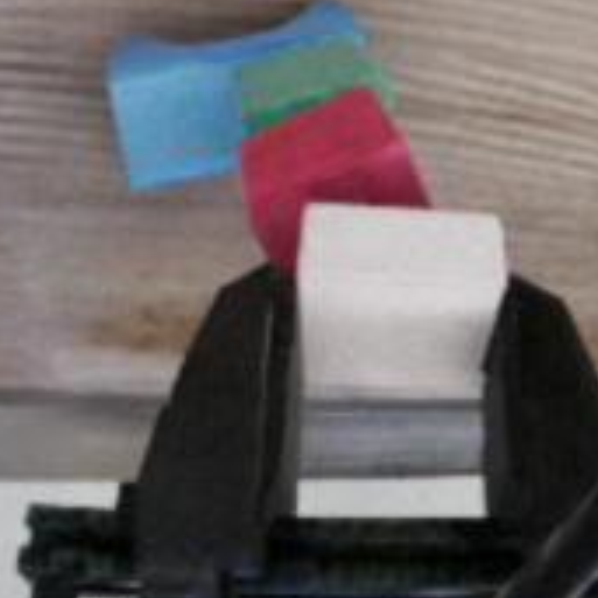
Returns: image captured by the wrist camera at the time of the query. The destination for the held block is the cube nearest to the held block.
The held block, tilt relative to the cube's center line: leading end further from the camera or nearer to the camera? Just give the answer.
Nearer
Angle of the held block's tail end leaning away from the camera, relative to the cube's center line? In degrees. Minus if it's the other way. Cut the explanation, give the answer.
+12
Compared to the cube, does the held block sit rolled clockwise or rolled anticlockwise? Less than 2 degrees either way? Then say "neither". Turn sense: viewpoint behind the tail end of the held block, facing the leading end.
Clockwise
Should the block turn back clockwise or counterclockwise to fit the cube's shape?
counterclockwise
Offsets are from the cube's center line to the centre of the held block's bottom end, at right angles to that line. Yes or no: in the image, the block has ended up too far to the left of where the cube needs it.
No
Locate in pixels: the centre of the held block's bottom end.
(395, 265)
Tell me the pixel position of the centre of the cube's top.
(356, 246)
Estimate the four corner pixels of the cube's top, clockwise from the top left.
(241, 215), (405, 138), (460, 275), (314, 343)
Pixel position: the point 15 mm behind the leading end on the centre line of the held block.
(394, 339)
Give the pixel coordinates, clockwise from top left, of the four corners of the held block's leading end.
(303, 199), (500, 211), (473, 322), (305, 313)
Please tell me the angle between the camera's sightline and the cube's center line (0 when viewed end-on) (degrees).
33 degrees
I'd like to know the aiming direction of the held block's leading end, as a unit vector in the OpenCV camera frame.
[0.00, -0.80, 0.60]
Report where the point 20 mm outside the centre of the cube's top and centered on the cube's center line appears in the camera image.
(383, 311)
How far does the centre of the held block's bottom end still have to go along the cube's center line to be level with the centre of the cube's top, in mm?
8.2 mm
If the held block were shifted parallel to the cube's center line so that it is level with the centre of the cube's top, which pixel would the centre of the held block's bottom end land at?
(384, 241)
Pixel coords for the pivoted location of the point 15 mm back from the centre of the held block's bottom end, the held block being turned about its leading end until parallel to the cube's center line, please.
(419, 316)
